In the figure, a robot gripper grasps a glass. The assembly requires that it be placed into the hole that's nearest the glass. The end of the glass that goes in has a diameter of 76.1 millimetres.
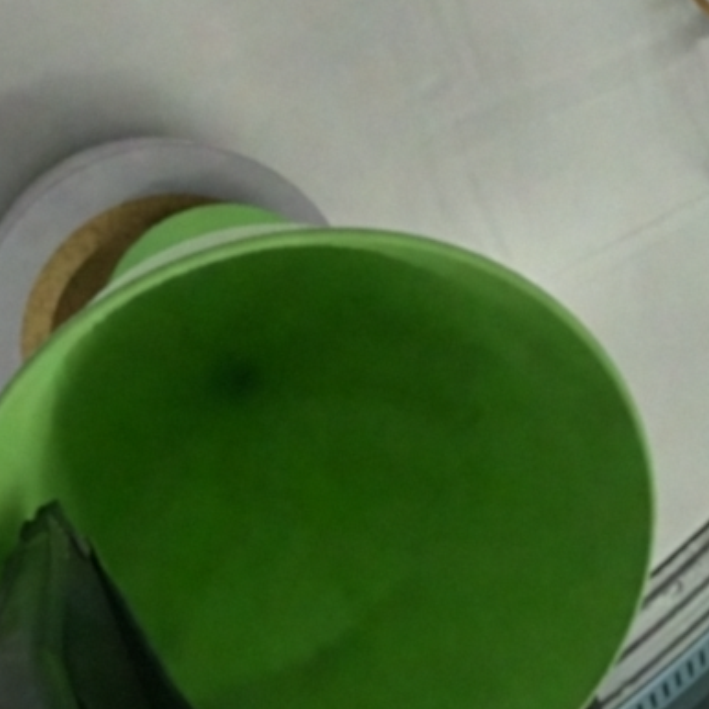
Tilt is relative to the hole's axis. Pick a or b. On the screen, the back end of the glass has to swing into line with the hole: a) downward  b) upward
a

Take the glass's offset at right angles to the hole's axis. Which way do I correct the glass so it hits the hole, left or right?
left

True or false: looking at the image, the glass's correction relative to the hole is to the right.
False

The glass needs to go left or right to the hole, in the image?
Left

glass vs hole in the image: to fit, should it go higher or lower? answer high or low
low

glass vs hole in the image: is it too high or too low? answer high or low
high

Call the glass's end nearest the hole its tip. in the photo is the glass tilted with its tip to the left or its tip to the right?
right

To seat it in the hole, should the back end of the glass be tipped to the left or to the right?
right

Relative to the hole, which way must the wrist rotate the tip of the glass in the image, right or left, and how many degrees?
Left, 11 degrees
